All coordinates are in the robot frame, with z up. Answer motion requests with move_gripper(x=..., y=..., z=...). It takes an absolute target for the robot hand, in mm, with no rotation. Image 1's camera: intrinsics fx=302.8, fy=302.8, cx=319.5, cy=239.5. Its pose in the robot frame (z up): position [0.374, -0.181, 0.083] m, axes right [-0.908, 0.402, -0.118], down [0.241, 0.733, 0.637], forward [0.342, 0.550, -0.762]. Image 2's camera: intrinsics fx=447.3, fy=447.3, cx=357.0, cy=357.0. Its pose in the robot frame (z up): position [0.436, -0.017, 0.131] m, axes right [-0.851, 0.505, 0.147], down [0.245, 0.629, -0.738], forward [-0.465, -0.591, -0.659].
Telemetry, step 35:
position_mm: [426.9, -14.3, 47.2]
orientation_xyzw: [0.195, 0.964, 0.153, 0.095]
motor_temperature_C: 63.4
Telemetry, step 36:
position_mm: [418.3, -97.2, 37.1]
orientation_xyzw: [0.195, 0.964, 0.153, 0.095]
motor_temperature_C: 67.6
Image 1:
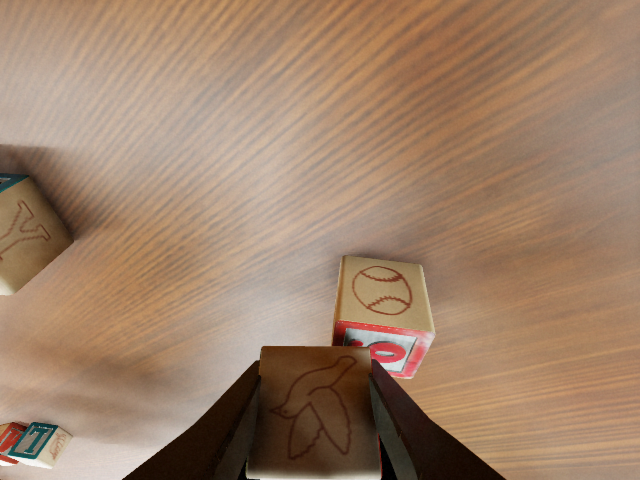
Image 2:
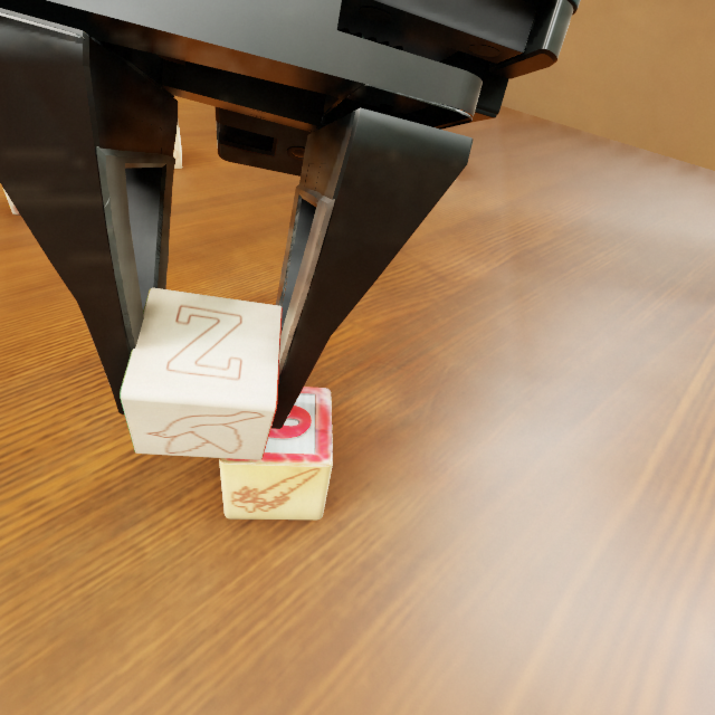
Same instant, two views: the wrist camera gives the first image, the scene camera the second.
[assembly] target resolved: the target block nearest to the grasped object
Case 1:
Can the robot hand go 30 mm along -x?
move_gripper(x=388.3, y=-97.2, z=37.1)
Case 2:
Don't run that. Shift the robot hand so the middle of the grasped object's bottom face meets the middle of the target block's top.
move_gripper(x=400.8, y=-89.0, z=32.0)
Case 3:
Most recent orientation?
[0.195, 0.964, 0.153, 0.095]
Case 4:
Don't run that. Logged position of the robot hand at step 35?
[426.9, -14.3, 47.2]
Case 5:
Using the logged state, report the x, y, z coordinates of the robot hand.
[418.3, -97.2, 37.1]
